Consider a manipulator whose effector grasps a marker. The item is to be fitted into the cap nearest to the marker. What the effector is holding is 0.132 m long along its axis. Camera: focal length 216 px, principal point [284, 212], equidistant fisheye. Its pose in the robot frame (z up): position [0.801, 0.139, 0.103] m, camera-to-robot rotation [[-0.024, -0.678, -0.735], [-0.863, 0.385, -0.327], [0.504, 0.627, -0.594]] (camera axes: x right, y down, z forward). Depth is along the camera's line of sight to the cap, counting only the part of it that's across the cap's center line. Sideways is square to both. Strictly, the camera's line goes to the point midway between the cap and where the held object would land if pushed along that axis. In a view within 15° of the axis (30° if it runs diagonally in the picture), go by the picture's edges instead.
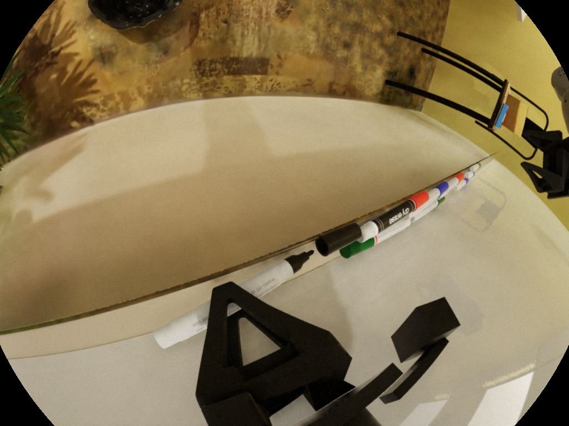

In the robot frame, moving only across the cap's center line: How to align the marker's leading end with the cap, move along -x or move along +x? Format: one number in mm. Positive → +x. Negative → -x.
6.3
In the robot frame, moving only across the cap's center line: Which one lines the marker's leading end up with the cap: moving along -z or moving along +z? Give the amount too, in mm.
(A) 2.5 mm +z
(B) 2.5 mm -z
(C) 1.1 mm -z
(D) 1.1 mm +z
A
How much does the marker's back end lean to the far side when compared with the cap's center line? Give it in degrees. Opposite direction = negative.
-2
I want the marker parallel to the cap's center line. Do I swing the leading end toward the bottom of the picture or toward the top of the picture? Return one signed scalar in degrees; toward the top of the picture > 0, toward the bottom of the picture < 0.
-8
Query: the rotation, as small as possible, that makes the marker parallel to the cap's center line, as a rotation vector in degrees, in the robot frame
[-8, 1, -2]
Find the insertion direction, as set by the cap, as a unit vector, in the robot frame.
[-0.17, -0.99, 0.00]
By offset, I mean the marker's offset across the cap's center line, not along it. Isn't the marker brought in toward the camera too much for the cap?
No
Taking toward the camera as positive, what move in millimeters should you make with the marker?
6.8 mm
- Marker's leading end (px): [313, 250]
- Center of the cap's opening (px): [322, 246]
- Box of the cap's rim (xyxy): [316, 237, 327, 254]
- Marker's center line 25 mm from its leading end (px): [289, 266]
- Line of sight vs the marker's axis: 58 degrees
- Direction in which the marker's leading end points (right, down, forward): [0.78, -0.37, 0.50]
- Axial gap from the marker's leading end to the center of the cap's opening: 4.9 mm
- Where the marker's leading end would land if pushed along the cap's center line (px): [318, 248]
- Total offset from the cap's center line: 6.8 mm
